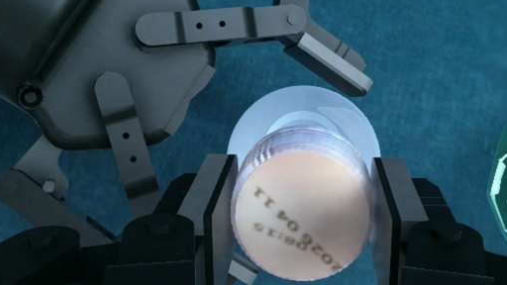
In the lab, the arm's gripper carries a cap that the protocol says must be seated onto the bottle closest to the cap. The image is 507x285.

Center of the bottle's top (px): [303, 150]
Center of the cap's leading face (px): [303, 190]
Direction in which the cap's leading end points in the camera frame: [0.05, -0.16, 0.99]
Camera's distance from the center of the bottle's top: 19.7 cm

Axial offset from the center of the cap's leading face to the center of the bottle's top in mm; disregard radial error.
Hard to tell from nearly end-on: probably 32 to 53 mm. A look from the side would settle it.
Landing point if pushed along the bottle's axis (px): [302, 201]
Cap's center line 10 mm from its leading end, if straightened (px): [304, 186]

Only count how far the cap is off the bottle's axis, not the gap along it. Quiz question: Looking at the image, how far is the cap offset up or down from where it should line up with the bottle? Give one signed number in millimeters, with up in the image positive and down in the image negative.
-16 mm

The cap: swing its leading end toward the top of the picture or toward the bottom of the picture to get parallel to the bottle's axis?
Down

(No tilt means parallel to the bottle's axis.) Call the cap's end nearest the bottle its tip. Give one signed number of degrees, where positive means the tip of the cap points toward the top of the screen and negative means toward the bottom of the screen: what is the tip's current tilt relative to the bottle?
22
